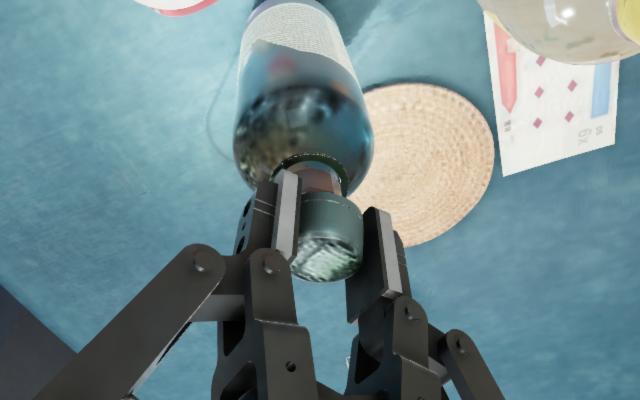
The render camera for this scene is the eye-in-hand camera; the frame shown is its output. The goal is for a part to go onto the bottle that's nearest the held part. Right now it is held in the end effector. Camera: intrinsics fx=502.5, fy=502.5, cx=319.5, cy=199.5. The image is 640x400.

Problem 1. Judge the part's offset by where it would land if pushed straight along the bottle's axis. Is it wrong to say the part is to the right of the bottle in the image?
No
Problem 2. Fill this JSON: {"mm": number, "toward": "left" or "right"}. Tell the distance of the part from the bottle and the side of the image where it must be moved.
{"mm": 3.2, "toward": "left"}
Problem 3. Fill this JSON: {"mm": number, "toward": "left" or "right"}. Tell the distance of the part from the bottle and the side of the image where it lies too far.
{"mm": 3.2, "toward": "right"}
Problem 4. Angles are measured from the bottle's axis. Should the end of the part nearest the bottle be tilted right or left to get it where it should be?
left
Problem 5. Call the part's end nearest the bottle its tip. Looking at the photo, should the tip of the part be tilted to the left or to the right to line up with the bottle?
To the left.
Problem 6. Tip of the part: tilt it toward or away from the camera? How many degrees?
Away, 12.3°
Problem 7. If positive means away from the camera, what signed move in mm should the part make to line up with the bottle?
+3.1 mm
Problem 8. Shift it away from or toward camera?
Away
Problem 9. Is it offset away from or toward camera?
Toward
